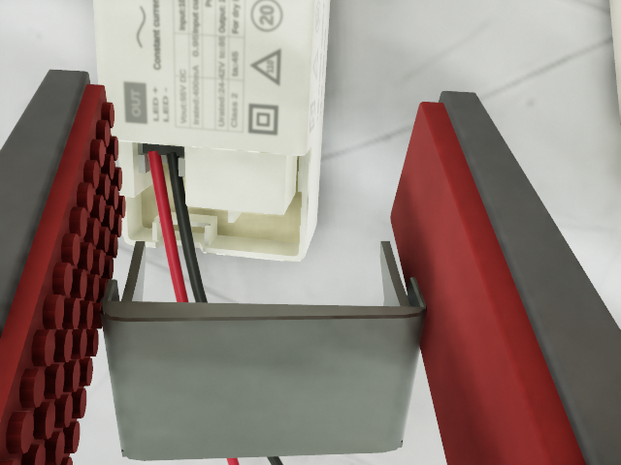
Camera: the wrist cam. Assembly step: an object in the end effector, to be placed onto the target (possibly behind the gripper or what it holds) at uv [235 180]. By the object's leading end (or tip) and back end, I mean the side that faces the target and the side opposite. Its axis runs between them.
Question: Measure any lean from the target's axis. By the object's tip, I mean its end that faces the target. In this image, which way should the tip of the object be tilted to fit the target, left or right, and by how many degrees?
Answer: Right, 12 degrees
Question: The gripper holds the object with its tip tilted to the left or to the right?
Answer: The tip is tilted to the left.
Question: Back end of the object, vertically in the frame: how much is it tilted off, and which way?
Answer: 12°, down
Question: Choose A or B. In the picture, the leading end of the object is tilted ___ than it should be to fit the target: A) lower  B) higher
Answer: B
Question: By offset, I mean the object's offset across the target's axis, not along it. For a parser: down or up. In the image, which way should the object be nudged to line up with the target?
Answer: up
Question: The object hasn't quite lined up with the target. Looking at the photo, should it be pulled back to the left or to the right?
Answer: It should be pulled back to the left.
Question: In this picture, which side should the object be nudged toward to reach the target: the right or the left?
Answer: It should be nudged toward the left.
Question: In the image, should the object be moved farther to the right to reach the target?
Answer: No
